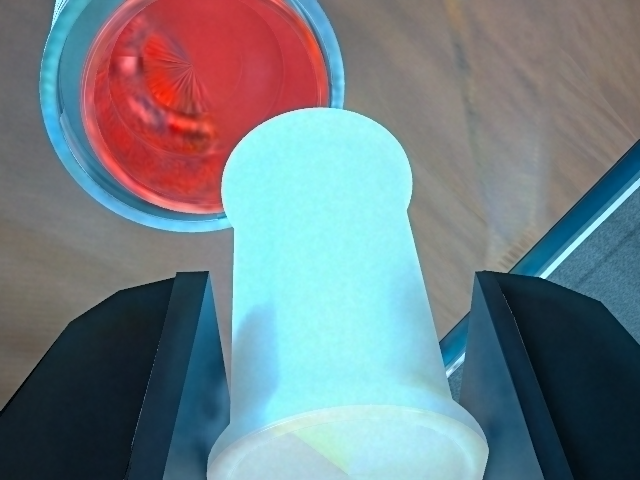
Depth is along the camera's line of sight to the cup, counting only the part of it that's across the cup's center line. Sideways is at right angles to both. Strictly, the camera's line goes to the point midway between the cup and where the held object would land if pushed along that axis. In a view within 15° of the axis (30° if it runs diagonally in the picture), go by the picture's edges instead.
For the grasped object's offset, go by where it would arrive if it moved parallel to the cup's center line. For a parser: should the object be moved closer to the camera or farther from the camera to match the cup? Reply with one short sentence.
It should be moved closer to the camera.
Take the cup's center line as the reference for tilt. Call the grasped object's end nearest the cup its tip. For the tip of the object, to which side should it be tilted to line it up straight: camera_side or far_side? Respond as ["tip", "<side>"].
["tip", "far_side"]
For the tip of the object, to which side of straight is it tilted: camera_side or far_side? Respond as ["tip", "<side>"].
["tip", "camera_side"]
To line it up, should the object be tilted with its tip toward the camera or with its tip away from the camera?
Tilt it 6° with its tip away from the camera.
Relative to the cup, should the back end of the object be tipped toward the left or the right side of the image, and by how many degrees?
Toward the right side, 15 degrees
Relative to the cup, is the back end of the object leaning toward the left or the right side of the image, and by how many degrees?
Toward the left side, 15 degrees
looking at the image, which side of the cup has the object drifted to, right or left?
right
